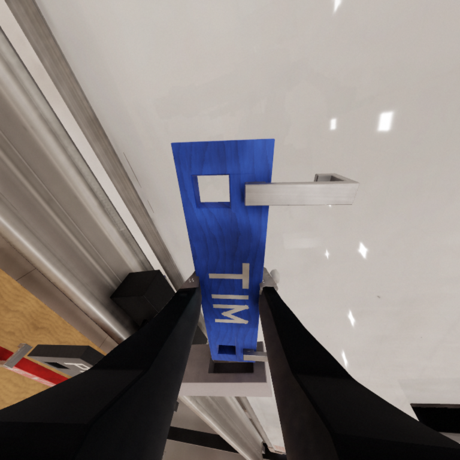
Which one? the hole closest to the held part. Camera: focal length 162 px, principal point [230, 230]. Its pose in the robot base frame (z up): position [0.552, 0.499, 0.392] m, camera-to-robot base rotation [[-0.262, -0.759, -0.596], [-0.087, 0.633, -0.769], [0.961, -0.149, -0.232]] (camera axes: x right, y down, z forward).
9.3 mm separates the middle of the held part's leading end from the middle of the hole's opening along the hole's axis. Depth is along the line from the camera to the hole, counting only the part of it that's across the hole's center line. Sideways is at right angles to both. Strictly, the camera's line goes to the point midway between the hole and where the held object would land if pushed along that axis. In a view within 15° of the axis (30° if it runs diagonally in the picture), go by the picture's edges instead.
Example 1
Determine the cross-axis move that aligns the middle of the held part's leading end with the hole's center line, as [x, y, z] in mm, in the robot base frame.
[0.4, 3.2, -4.6]
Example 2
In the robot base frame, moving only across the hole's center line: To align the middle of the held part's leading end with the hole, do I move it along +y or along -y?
+y
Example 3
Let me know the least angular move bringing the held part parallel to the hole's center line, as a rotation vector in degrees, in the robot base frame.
[1, 12, 4]
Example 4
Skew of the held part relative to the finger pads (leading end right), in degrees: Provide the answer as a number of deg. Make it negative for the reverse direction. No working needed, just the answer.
0
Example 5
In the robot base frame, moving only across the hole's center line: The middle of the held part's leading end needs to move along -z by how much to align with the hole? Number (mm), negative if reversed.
4.6
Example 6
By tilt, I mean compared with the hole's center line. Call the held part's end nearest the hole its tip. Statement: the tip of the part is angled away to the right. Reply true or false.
false
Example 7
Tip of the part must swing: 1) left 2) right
2
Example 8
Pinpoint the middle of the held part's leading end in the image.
[233, 355]
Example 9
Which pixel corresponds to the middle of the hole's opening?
[230, 364]
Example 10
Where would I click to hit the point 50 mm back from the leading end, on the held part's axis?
[231, 320]
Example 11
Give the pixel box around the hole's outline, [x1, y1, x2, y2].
[207, 355, 253, 373]
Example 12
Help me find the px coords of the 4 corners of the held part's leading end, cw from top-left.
[213, 349], [254, 351], [255, 362], [211, 360]
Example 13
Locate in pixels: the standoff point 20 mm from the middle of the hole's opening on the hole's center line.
[224, 354]
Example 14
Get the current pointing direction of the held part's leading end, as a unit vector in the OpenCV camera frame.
[0.04, 0.87, 0.49]
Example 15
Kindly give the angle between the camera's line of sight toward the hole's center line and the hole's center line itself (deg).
23 deg
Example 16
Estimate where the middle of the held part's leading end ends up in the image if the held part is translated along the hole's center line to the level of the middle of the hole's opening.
[236, 360]
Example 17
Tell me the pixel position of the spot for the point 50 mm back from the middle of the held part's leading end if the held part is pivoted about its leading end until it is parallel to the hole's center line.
[216, 324]
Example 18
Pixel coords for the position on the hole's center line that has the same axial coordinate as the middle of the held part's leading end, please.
[227, 360]
